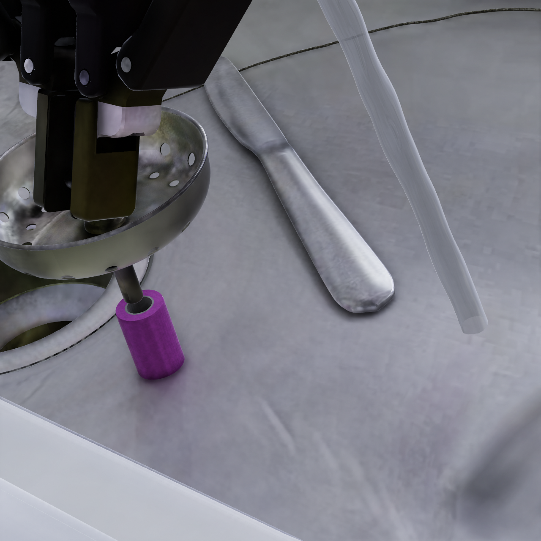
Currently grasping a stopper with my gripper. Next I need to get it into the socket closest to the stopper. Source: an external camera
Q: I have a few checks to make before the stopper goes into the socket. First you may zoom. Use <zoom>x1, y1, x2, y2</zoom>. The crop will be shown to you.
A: <zoom>60, 200, 210, 350</zoom>
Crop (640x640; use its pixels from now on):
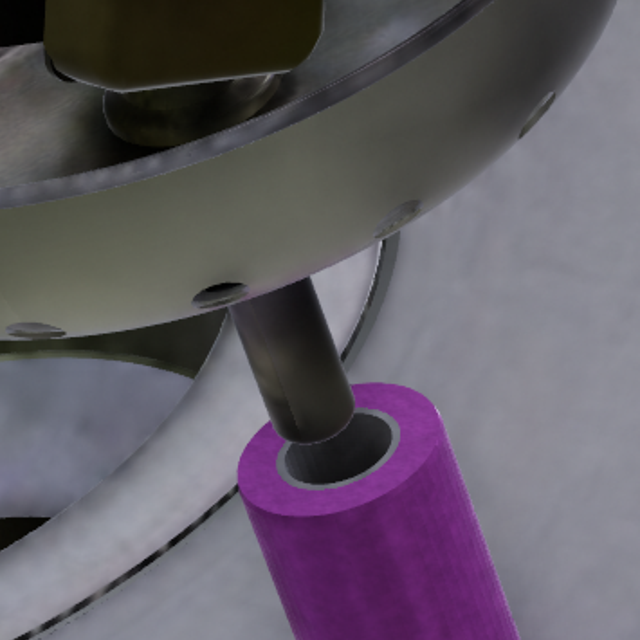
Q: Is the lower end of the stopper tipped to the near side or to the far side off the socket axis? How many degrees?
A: 0 degrees
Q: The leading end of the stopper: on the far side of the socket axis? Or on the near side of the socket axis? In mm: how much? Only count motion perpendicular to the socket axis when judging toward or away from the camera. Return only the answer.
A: near side, 4.1 mm
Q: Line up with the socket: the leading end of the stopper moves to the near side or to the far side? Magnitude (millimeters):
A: far side, 4.1 mm
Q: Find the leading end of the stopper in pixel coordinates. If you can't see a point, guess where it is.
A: [318, 424]
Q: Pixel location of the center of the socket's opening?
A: [338, 448]
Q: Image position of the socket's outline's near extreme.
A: [349, 478]
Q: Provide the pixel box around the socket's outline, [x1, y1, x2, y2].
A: [284, 413, 392, 484]
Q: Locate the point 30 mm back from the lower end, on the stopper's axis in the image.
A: [204, 118]
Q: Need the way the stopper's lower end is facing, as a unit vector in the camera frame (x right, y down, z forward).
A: [0.24, 0.78, 0.57]
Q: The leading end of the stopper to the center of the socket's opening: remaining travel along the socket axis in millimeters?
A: 5.6 mm
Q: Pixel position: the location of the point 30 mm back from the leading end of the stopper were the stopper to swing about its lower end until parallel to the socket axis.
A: [204, 118]
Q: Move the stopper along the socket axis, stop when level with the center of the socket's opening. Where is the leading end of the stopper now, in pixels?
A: [338, 479]
